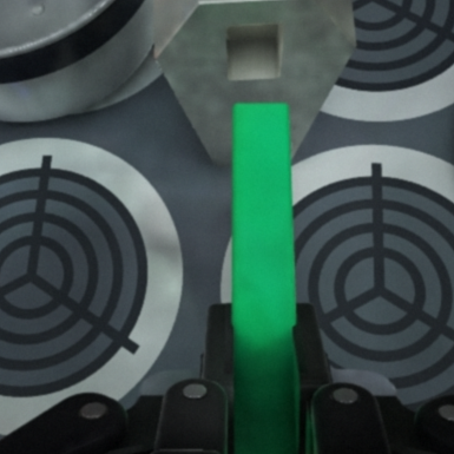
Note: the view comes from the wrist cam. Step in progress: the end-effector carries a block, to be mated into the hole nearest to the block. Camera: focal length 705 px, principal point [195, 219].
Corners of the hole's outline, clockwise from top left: [225, 25], [285, 21], [280, 78], [228, 80]
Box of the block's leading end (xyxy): [232, 100, 289, 153]
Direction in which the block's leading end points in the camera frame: [0.02, -0.92, 0.39]
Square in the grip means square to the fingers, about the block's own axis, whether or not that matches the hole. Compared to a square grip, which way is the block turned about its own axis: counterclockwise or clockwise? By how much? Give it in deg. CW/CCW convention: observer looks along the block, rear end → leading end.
1.6° clockwise
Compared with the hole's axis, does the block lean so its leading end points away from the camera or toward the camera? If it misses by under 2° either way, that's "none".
Away
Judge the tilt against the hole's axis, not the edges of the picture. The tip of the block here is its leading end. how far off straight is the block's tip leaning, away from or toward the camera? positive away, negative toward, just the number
+4.7°
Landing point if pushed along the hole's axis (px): [254, 53]
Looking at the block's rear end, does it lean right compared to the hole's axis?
No
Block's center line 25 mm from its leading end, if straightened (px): [263, 214]
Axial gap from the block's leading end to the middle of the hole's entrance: 0.024 m
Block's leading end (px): [258, 129]
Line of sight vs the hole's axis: 58.3°
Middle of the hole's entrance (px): [254, 53]
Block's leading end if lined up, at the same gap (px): [258, 128]
